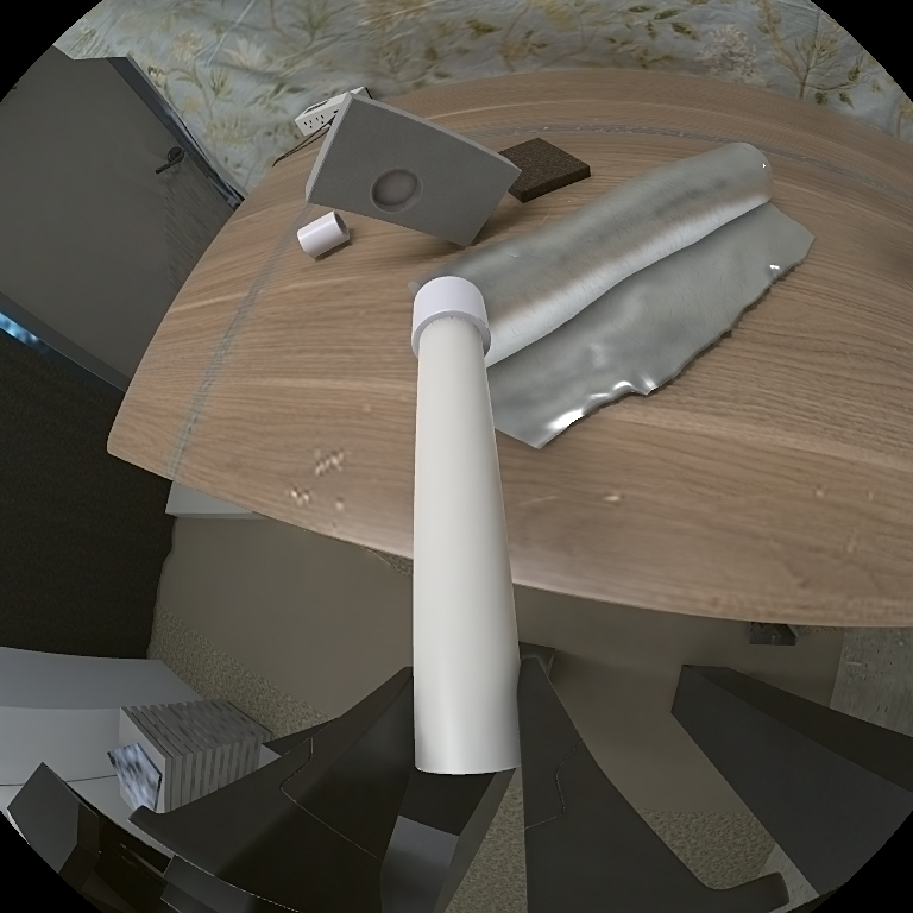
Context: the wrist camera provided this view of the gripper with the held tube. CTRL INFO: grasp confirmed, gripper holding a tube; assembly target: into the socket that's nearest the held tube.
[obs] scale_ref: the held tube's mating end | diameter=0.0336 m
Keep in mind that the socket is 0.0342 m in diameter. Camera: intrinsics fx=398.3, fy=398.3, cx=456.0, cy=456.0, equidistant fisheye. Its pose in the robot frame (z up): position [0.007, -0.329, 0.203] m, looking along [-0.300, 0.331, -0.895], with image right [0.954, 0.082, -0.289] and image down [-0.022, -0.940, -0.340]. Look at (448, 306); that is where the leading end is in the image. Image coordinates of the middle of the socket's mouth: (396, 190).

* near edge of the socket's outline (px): (386, 171)
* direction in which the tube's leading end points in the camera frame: [-0.04, -0.80, 0.60]
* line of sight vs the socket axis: 26°
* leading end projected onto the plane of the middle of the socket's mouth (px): (398, 201)
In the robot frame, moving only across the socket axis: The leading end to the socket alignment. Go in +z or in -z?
+z
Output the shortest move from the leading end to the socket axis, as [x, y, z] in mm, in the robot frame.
[2.2, 0.9, 8.4]
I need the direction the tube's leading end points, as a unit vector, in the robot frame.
[-0.20, 0.95, -0.25]
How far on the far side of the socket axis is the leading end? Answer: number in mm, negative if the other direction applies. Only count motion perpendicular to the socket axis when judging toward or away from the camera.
+8
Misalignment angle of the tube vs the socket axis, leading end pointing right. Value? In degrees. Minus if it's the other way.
+11
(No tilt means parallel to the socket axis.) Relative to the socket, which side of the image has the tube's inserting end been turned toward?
Right
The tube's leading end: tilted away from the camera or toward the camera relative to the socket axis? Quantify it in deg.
away, 15°
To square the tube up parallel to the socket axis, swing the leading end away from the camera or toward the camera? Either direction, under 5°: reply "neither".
toward
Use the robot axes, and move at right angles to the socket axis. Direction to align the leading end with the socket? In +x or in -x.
+x
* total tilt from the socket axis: 18°
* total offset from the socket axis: 9 mm
